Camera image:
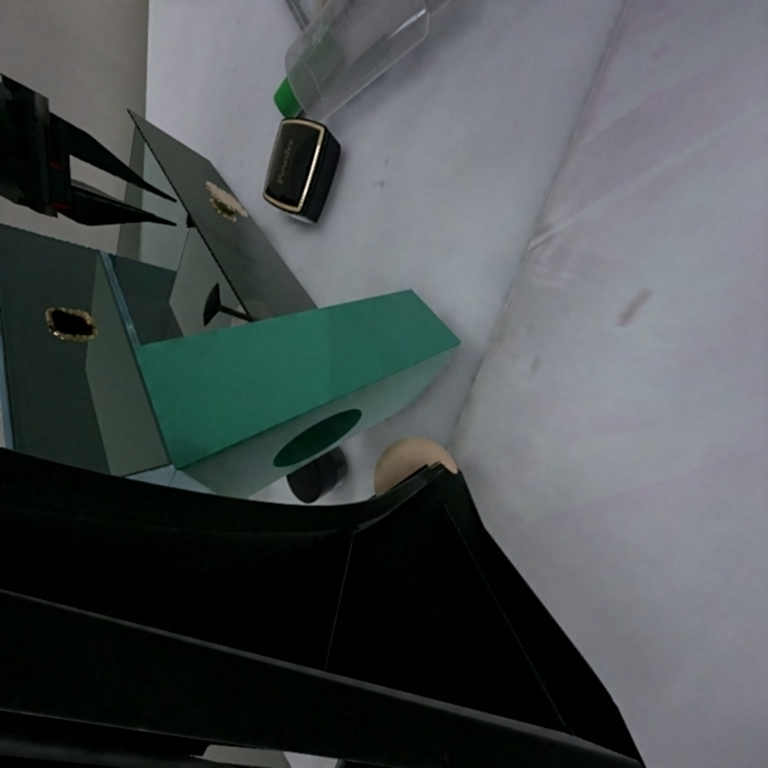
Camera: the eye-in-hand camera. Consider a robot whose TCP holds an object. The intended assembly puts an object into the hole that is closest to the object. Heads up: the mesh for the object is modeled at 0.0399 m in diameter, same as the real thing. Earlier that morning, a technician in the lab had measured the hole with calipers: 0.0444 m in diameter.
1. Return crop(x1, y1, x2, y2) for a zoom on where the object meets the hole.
crop(180, 300, 470, 590)
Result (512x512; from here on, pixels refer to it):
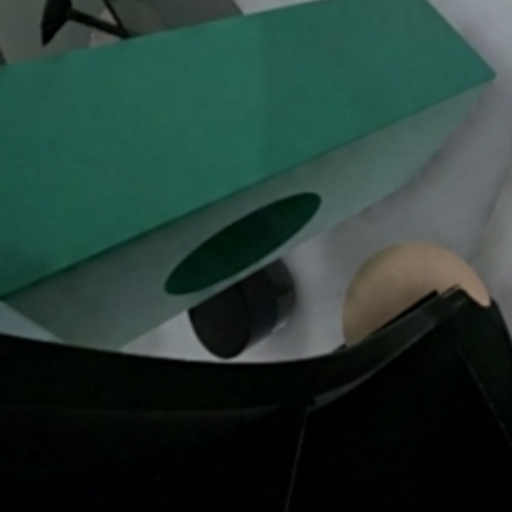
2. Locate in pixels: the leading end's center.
[375, 253]
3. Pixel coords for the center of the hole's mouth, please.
[250, 244]
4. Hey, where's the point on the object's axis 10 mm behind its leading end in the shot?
[395, 285]
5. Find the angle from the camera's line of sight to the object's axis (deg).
85.4°
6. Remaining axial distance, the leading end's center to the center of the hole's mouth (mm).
19.8 mm
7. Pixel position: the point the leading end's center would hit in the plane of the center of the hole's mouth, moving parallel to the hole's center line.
[336, 198]
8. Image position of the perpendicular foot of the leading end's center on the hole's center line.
[289, 310]
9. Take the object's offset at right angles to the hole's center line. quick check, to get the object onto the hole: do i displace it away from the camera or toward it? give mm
toward the camera, 9.7 mm
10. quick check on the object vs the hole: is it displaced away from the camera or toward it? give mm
away from the camera, 9.7 mm
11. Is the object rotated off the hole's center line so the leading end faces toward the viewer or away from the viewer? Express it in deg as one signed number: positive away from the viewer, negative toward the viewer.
-0.9
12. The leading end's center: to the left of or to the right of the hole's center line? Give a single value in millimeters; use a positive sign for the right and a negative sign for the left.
26.7
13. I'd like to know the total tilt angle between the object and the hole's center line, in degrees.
2.1°
